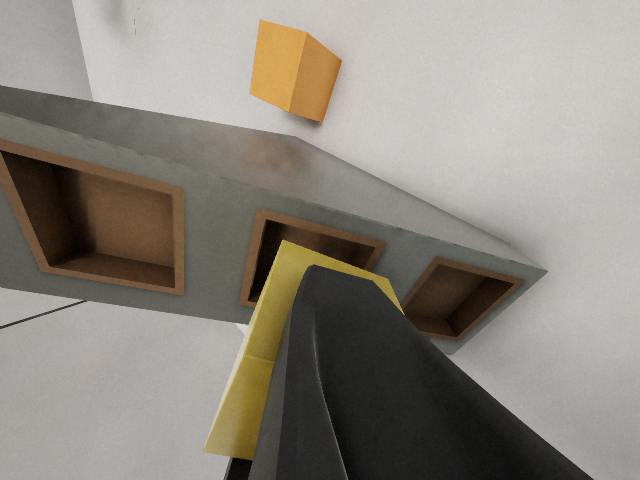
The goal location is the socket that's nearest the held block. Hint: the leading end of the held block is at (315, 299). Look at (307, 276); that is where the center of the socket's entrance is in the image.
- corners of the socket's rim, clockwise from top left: (265, 218), (375, 247), (336, 316), (247, 301)
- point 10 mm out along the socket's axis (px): (307, 293)
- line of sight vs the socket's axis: 42°
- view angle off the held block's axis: 44°
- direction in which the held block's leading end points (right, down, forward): [0.00, -0.46, 0.89]
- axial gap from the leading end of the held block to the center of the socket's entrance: 13.1 mm
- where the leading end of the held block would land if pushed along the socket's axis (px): (314, 276)

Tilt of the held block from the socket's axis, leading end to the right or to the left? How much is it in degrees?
right, 3°

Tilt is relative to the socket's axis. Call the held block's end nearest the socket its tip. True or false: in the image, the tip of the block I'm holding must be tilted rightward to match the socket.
False

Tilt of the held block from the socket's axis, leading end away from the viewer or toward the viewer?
away

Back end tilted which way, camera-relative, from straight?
Toward the camera.

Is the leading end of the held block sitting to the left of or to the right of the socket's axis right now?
right

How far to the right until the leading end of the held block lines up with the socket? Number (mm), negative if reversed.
-3.1

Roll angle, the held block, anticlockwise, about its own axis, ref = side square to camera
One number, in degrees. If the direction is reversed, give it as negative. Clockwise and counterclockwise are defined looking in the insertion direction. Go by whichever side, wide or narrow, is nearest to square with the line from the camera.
-22

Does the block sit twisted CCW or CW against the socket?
It sits twisted 5° CW.

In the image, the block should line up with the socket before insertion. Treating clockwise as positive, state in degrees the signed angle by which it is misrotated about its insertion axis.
+5°
